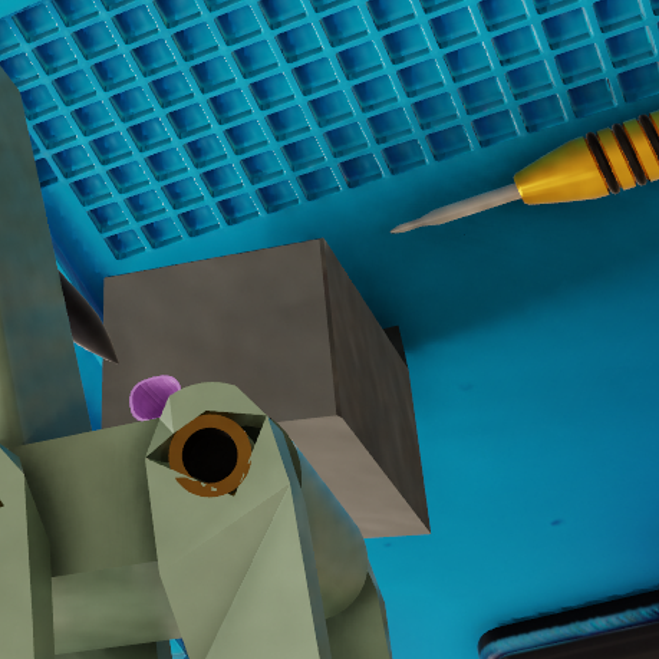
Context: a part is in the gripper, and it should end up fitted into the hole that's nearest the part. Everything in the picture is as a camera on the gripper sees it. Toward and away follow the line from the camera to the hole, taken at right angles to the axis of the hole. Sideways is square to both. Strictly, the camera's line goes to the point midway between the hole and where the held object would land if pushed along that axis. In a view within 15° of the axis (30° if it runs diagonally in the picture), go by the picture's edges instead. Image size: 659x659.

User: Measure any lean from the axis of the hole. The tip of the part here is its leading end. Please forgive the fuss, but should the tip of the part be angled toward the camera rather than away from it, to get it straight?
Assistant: Yes

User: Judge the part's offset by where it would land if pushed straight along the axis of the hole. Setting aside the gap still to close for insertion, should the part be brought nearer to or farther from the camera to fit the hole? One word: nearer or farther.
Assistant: farther

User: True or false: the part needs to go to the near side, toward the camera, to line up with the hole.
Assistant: False

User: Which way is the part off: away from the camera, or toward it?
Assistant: toward
